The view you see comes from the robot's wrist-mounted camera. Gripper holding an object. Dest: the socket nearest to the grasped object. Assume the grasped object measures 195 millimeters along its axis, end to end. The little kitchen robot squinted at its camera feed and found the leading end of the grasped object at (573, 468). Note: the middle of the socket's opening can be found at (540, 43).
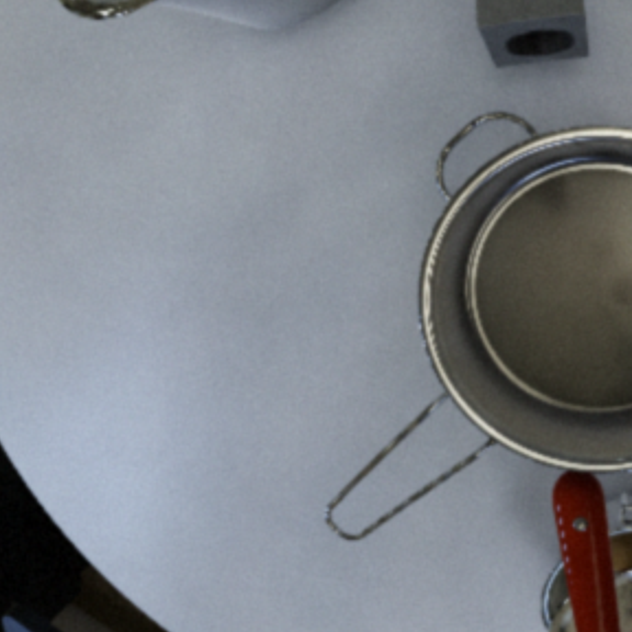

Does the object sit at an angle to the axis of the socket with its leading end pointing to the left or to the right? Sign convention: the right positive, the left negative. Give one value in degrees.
-4

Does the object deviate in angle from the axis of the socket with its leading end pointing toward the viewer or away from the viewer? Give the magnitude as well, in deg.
4 degrees away

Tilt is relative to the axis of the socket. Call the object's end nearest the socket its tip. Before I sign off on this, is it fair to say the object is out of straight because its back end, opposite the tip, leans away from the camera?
No

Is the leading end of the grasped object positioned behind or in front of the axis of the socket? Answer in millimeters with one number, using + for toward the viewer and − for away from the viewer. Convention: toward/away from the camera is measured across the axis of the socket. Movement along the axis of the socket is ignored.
-13

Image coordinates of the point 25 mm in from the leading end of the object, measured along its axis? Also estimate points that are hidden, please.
(584, 541)

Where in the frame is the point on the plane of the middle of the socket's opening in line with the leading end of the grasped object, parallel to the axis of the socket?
(538, 61)

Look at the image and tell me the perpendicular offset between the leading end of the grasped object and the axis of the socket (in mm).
13
